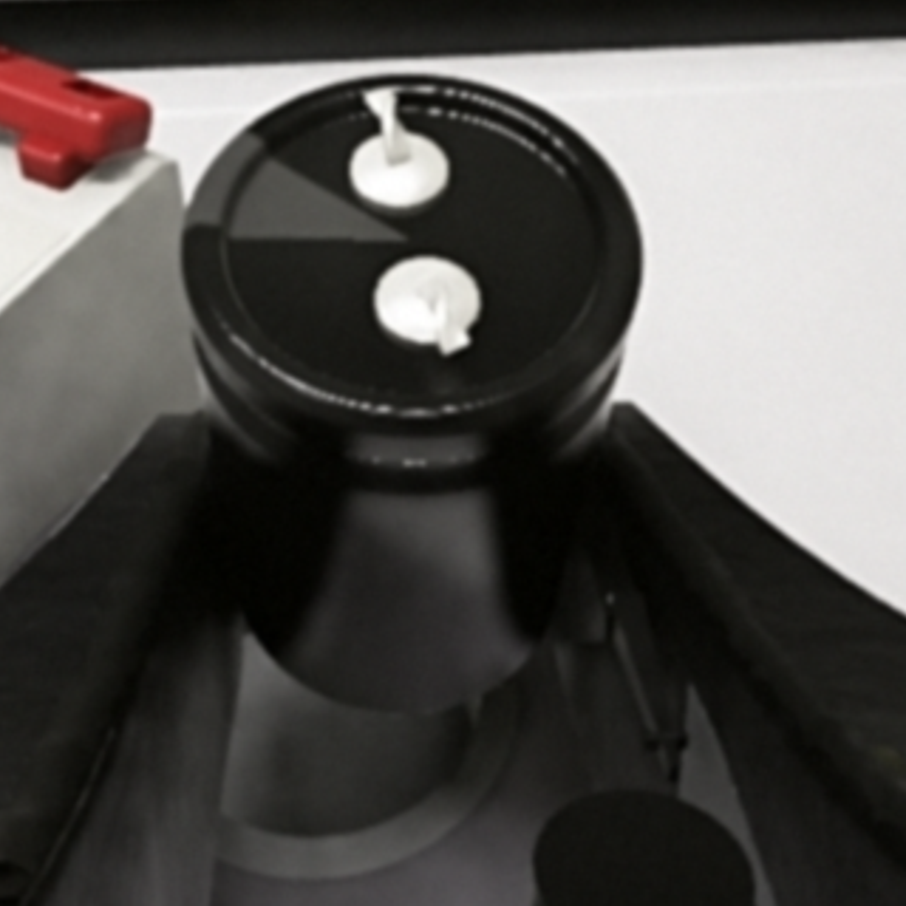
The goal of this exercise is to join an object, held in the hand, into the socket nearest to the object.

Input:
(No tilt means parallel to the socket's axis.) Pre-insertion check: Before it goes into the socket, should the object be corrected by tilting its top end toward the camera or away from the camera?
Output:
Its top end should be tilted 11° away from the camera.
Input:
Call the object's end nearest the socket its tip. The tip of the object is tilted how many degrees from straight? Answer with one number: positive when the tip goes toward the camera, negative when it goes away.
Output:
-11°
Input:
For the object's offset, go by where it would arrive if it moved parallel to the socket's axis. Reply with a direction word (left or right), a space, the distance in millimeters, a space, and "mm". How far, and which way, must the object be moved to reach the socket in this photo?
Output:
left 7.3 mm
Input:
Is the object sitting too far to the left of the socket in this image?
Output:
No
